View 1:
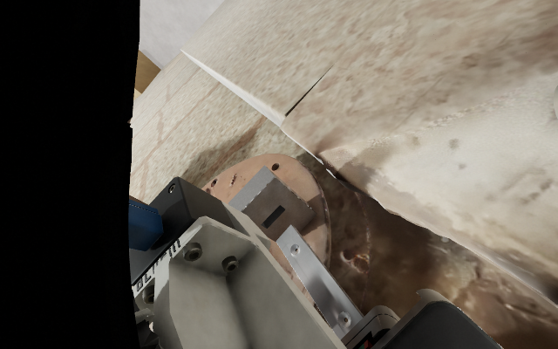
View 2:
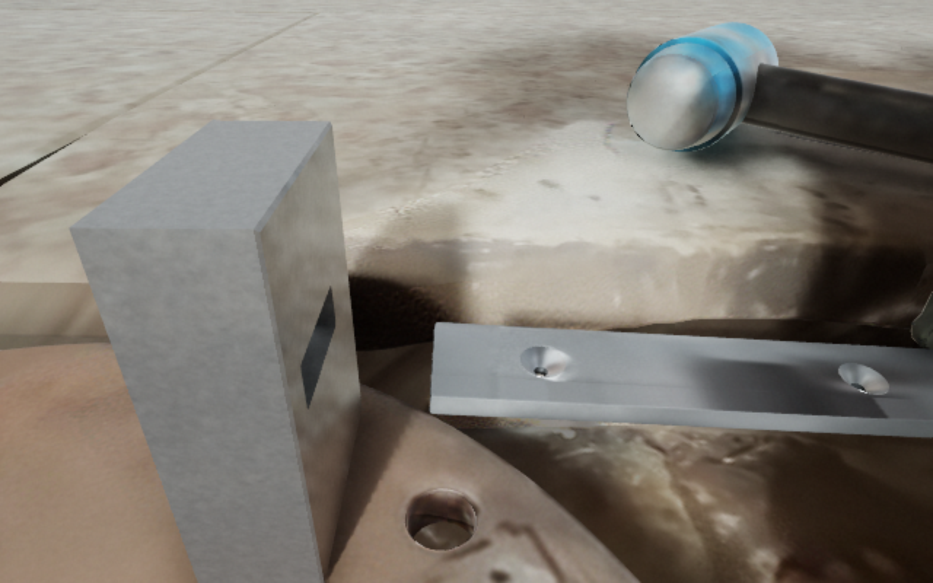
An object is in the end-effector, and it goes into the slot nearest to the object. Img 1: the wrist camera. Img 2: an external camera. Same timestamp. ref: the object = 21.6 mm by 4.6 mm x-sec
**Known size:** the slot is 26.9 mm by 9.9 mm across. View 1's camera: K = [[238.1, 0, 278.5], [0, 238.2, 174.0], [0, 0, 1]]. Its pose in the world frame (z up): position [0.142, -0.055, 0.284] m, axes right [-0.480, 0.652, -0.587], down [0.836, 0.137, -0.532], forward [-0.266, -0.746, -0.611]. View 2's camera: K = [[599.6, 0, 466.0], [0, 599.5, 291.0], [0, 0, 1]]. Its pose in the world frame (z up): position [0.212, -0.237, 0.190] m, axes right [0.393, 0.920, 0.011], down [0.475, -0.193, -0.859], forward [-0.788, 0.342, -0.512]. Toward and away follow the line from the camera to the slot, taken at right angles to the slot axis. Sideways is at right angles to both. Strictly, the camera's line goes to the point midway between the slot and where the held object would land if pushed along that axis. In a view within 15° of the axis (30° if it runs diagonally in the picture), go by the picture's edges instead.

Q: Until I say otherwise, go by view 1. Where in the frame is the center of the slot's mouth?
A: (273, 217)
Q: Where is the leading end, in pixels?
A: (284, 233)
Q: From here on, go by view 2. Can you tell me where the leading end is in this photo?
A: (432, 364)
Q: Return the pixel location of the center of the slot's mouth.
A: (320, 342)
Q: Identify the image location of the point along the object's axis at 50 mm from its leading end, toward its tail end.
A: (688, 378)
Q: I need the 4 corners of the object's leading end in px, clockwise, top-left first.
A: (434, 320), (433, 338), (428, 414), (429, 396)
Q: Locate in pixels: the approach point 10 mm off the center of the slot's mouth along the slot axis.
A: (373, 342)
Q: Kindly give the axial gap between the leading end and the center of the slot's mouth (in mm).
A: 21 mm
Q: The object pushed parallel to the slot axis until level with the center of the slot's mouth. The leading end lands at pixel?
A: (322, 364)
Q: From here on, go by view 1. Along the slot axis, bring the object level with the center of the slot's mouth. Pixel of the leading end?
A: (275, 219)
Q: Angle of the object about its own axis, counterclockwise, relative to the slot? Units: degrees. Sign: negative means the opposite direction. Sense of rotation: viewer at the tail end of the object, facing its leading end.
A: 4
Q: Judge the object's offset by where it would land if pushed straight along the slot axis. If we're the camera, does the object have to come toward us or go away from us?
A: toward us
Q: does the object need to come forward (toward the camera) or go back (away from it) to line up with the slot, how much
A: forward, 5 mm
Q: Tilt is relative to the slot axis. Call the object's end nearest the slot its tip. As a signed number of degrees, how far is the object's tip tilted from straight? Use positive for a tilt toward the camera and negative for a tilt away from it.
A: +3°
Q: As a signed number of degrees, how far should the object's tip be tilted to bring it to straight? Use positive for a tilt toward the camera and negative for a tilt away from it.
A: -3°
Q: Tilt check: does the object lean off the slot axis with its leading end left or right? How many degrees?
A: left, 1°
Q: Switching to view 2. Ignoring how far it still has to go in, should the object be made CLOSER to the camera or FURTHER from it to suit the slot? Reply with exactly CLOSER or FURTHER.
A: CLOSER
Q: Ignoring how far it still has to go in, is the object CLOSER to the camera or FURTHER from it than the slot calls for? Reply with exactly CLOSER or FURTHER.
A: FURTHER
